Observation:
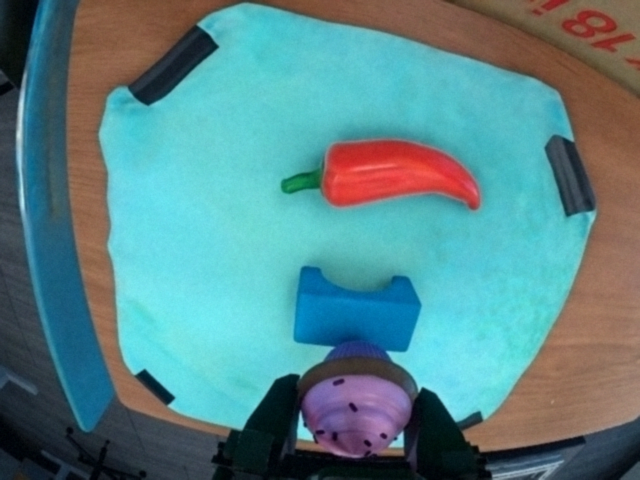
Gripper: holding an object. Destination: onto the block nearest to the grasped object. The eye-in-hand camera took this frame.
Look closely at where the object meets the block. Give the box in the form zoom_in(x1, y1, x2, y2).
zoom_in(210, 200, 490, 480)
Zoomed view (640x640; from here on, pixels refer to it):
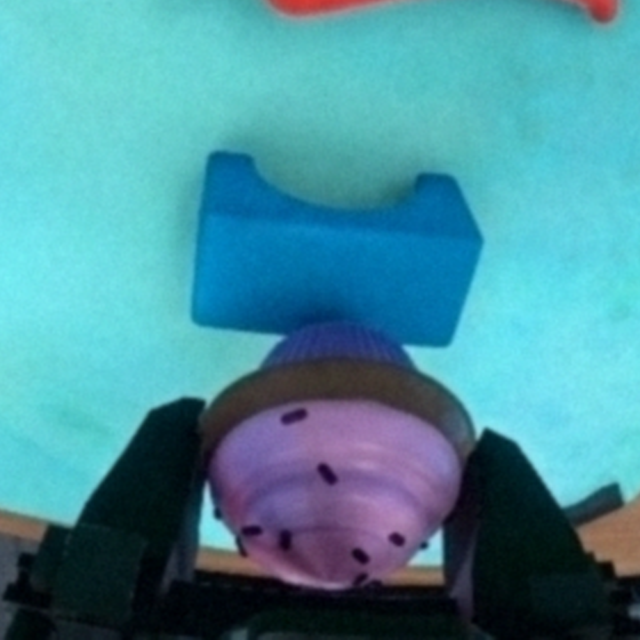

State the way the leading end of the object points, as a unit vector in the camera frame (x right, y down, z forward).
[0.11, -0.38, 0.92]

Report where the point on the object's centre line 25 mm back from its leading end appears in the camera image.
(335, 465)

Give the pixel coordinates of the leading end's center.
(337, 373)

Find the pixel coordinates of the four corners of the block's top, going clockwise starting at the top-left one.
(204, 215), (486, 241), (451, 351), (193, 330)

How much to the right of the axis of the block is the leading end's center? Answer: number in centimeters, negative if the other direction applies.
-0.15

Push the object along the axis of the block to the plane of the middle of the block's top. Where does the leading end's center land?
(335, 342)

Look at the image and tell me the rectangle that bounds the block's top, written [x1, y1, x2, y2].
[193, 215, 486, 351]

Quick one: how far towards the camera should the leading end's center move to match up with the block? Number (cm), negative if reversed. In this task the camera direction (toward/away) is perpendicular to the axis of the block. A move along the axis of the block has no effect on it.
1.47

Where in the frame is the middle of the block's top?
(337, 290)

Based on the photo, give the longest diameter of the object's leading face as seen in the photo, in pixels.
149

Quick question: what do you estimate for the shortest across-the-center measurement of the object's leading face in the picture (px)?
105

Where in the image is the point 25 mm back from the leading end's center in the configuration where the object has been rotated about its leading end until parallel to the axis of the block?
(345, 464)

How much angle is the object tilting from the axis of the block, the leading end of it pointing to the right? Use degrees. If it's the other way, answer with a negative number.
4.3

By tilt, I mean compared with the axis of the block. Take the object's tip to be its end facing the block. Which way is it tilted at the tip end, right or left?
right

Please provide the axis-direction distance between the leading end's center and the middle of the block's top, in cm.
0.97
